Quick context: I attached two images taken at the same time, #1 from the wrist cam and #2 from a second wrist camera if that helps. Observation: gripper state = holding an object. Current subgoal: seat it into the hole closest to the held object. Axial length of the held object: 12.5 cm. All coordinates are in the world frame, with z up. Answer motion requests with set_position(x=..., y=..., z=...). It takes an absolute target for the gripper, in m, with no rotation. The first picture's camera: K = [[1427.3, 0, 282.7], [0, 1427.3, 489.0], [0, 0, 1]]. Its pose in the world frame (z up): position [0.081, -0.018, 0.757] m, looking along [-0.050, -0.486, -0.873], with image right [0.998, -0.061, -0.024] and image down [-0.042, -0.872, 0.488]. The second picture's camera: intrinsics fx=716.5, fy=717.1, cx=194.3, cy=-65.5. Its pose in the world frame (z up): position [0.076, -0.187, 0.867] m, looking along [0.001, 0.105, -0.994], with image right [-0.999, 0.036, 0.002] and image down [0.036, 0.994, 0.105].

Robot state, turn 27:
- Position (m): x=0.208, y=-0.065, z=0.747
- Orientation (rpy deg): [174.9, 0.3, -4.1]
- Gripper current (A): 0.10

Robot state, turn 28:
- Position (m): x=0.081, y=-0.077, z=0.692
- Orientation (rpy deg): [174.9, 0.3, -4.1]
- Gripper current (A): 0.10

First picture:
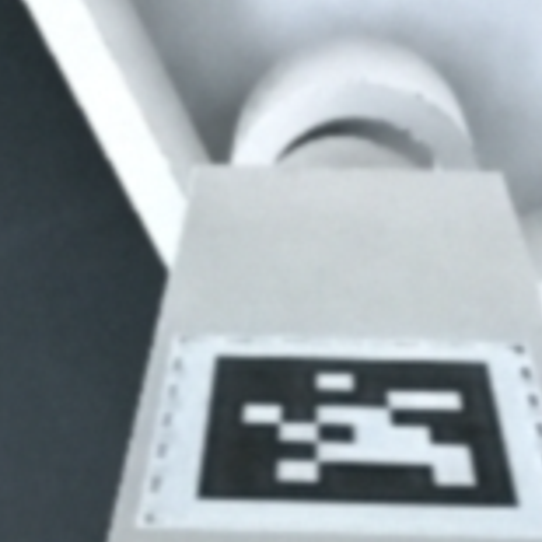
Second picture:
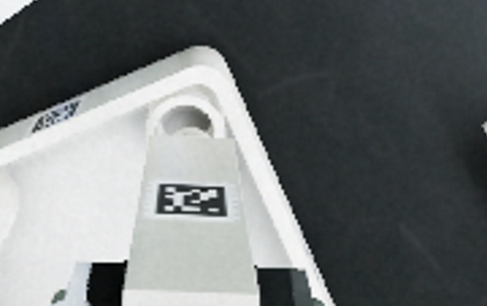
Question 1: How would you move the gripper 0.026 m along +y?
set_position(x=0.081, y=-0.051, z=0.692)
